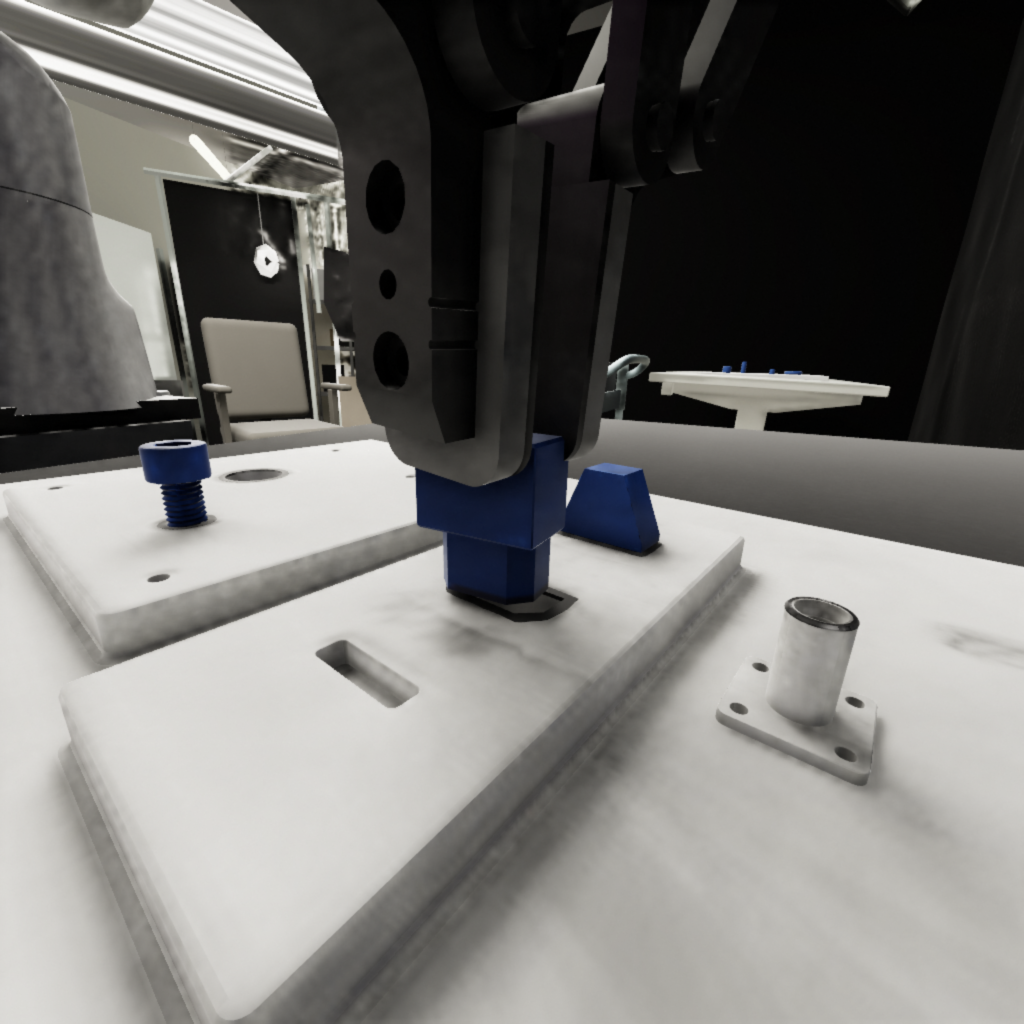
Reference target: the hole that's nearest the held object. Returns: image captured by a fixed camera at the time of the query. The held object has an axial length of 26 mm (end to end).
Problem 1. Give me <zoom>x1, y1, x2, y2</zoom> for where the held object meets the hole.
<zoom>340, 420, 610, 690</zoom>
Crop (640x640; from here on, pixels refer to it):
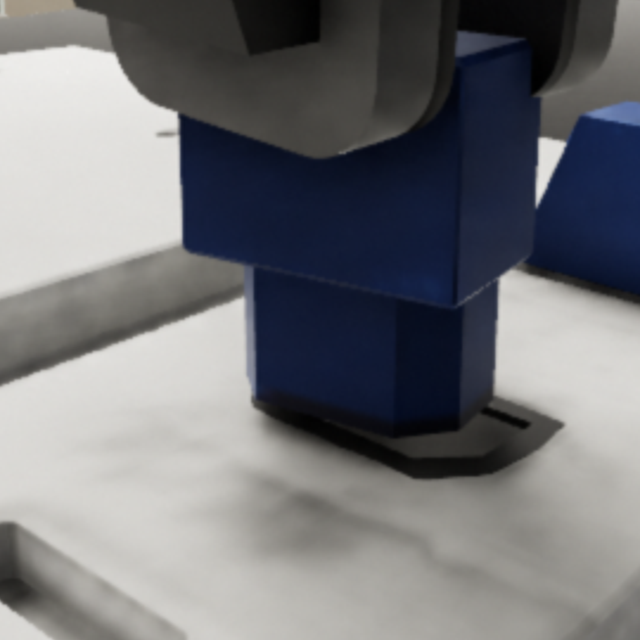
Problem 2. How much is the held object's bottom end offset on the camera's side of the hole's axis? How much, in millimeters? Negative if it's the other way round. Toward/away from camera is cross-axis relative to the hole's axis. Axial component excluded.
2.1
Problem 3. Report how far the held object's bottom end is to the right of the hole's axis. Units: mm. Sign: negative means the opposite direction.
-2.6
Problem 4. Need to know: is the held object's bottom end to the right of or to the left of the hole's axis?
Left
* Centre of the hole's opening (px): (392, 407)
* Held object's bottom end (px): (356, 394)
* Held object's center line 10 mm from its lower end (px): (357, 261)
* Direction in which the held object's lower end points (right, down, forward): [-0.02, 0.96, 0.29]
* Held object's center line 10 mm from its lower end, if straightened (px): (358, 262)
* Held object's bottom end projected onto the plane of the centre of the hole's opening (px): (356, 420)
